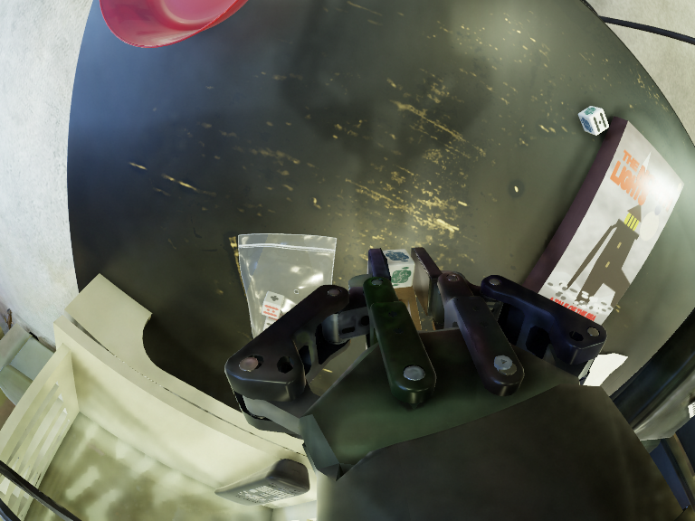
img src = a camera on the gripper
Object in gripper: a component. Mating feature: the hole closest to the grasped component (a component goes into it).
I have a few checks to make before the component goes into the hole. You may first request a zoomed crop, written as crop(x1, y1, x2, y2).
crop(300, 250, 430, 380)
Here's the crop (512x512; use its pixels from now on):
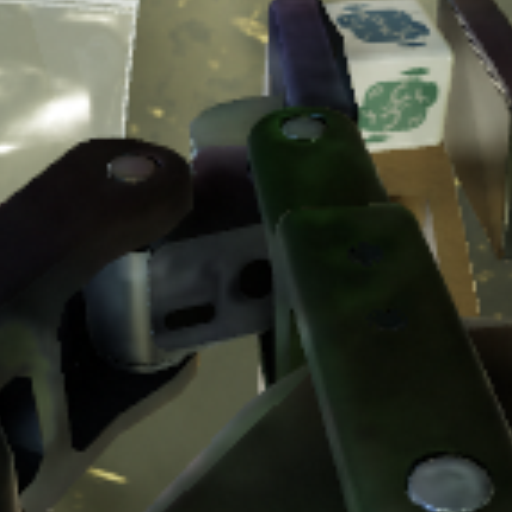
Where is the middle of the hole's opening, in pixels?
[370, 233]
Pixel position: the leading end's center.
[372, 120]
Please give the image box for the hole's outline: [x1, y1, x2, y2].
[303, 191, 441, 279]
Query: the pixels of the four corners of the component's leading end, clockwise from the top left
[303, 94], [407, 85], [443, 148], [333, 159]
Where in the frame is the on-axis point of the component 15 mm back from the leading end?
[384, 30]
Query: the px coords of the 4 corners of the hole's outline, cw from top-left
[303, 191], [427, 196], [441, 279], [306, 274]
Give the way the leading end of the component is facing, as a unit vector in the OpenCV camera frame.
[-0.03, 0.85, 0.52]
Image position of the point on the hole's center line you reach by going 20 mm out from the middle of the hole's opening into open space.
[385, 130]
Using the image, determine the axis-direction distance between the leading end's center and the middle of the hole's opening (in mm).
24.4 mm
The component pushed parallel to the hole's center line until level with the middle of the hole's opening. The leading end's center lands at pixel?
[354, 249]
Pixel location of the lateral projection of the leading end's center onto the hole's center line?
[388, 106]
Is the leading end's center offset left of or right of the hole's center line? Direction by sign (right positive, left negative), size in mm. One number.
-2.1
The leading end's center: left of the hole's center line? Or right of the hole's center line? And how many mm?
left, 2.1 mm
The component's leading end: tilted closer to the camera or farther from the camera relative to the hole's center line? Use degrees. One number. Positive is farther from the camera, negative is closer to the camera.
0
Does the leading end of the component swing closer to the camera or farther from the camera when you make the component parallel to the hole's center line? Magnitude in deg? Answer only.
0 deg
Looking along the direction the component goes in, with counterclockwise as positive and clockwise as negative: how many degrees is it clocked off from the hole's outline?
13°
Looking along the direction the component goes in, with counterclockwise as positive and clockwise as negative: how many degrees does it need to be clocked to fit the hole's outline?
-13°
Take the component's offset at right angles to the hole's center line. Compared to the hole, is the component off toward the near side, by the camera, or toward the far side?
Toward the near side, 4.3 mm.
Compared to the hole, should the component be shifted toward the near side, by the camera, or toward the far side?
Toward the far side, 4.3 mm.
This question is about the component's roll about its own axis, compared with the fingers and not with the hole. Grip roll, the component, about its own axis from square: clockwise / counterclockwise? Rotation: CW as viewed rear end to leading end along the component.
counterclockwise
